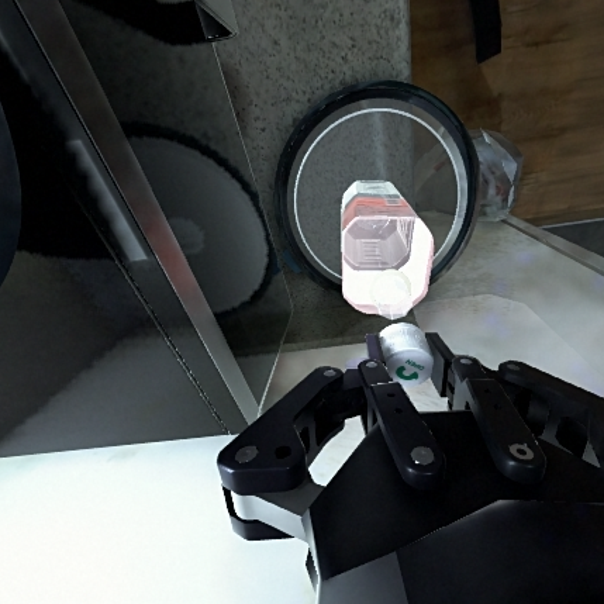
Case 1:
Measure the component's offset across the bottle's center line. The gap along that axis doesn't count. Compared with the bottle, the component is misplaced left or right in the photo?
Left
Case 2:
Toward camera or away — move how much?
9.3 mm toward the camera.
